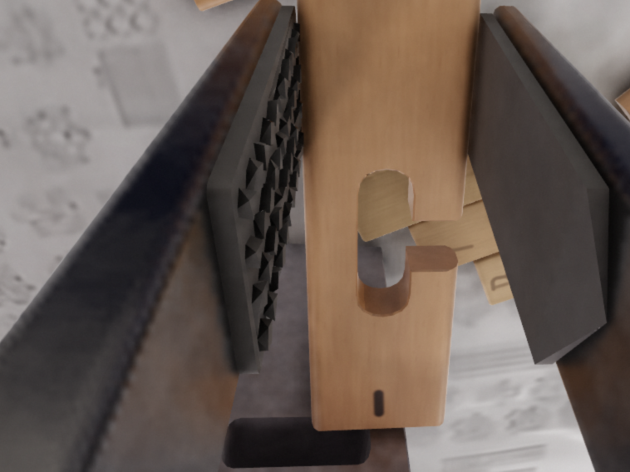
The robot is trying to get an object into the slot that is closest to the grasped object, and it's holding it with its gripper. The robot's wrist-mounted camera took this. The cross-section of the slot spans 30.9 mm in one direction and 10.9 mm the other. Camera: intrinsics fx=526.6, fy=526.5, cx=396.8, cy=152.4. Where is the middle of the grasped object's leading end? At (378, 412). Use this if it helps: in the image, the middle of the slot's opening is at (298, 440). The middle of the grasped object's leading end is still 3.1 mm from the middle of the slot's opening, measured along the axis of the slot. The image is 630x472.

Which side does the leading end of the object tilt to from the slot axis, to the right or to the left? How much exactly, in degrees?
6° right
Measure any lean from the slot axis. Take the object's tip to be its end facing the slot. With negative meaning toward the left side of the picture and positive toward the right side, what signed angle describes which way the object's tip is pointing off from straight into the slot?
+6°
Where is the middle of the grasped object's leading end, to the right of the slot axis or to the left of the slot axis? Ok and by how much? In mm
16.4 mm right
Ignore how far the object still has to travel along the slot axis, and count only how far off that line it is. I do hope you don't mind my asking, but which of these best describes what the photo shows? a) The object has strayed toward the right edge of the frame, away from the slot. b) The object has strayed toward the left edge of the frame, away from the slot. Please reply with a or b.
a
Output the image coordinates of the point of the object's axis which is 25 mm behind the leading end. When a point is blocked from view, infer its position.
(381, 320)
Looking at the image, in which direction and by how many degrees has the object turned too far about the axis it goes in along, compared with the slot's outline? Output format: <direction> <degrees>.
clockwise 2
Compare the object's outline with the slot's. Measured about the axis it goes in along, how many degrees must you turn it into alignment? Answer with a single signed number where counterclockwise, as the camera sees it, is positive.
+2 degrees
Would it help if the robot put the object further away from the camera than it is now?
No
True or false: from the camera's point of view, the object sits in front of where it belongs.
False
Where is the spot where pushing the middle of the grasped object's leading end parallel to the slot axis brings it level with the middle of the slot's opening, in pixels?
(376, 421)
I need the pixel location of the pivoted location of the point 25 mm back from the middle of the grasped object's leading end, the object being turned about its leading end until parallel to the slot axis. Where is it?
(393, 332)
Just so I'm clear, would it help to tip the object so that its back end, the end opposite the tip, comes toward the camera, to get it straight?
Yes
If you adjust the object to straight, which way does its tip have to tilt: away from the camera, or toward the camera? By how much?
Away from the camera, 7 degrees
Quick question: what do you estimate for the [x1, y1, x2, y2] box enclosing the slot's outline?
[221, 416, 370, 468]
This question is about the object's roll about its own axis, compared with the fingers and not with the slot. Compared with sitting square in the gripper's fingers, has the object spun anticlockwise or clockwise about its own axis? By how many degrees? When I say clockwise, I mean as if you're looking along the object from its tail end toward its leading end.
1° anticlockwise
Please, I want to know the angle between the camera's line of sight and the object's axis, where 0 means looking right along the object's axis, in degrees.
42
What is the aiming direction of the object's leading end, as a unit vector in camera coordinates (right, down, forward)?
[-0.03, 0.93, 0.36]
